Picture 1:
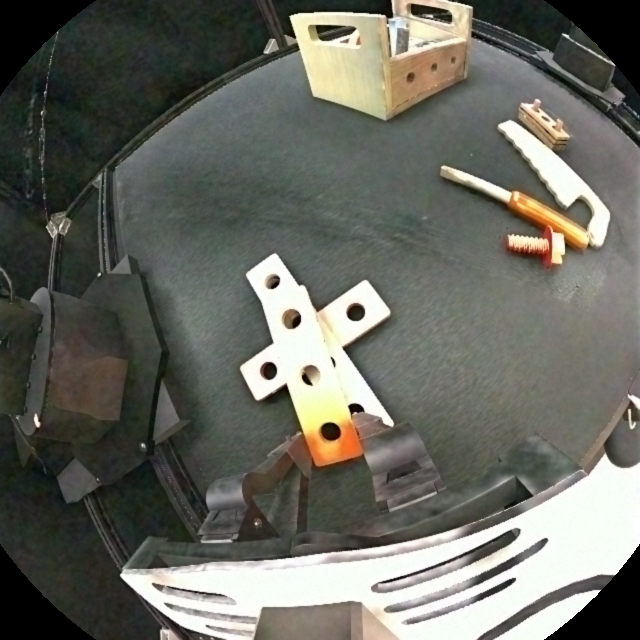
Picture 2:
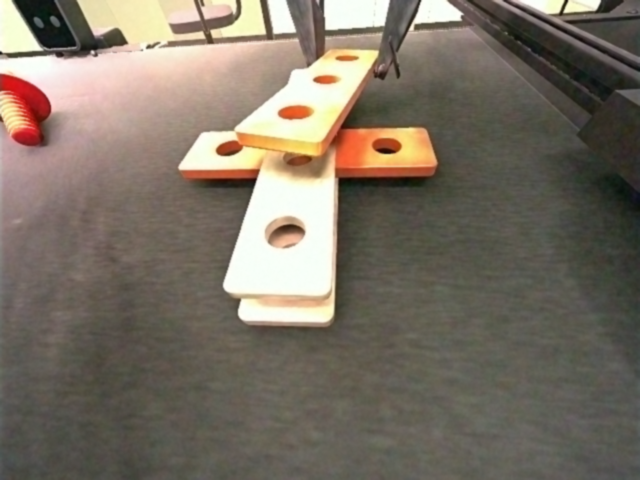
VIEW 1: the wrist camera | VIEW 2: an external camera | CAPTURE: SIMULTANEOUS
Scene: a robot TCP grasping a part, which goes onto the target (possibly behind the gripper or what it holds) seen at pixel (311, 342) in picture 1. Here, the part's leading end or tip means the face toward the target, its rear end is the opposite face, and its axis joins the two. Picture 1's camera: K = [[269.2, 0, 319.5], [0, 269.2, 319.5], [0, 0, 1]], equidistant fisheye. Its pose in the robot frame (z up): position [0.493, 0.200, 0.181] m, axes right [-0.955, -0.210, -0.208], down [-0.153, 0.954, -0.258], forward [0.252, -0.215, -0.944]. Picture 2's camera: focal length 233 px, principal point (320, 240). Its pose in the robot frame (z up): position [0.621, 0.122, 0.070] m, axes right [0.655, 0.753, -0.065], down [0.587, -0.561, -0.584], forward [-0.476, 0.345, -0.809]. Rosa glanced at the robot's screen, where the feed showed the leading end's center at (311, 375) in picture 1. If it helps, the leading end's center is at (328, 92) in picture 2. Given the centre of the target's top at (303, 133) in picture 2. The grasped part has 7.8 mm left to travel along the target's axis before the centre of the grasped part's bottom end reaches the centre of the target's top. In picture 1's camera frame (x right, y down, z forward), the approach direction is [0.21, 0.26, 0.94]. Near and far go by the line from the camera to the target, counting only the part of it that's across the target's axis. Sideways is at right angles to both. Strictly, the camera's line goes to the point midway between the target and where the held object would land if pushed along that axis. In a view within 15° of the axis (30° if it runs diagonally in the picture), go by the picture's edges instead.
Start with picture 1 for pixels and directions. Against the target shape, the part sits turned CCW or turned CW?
CW
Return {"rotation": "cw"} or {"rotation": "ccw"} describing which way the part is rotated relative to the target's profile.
{"rotation": "cw"}
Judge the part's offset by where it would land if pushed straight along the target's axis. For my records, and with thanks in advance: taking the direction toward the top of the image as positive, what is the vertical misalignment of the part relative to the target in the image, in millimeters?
-18.8 mm
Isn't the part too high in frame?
No
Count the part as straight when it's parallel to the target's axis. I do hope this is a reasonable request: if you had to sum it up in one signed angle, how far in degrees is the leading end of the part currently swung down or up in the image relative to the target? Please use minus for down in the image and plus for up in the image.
+3°
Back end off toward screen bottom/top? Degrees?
Toward screen bottom, 3°
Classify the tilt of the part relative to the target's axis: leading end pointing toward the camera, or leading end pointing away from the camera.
away
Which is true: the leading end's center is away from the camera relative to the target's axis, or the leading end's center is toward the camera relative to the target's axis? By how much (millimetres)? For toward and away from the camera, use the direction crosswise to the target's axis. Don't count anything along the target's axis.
toward, 12.4 mm
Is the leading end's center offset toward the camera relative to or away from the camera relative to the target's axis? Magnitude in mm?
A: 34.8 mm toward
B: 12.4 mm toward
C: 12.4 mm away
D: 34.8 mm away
B
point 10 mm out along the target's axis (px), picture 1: (307, 339)
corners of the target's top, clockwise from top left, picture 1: (244, 274), (275, 251), (396, 425), (356, 451)
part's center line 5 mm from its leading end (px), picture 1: (309, 376)
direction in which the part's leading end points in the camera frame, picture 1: [0.18, 0.18, 0.97]
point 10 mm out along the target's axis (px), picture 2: (300, 109)
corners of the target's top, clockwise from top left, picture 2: (292, 69), (338, 66), (332, 296), (218, 293)
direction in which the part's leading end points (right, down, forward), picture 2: [0.04, 0.65, 0.76]
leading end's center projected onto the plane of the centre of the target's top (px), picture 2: (328, 109)
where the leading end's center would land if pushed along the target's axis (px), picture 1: (314, 376)
